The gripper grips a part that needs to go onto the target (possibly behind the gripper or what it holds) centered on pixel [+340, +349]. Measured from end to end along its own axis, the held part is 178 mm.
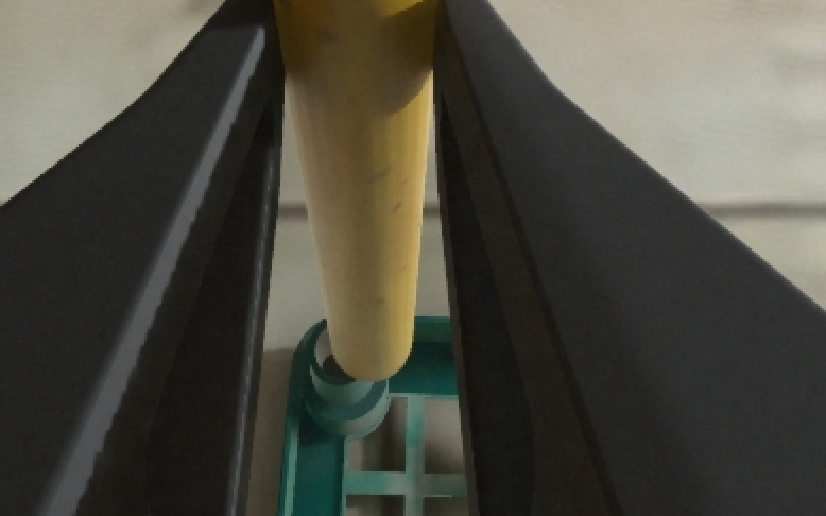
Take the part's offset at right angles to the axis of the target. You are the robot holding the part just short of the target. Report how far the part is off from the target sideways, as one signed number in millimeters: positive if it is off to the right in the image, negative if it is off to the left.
+7.5 mm
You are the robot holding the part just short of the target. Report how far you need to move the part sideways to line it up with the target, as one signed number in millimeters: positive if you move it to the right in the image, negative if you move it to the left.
-7.5 mm
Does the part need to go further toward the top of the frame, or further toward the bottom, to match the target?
Further toward the bottom
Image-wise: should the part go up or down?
Down
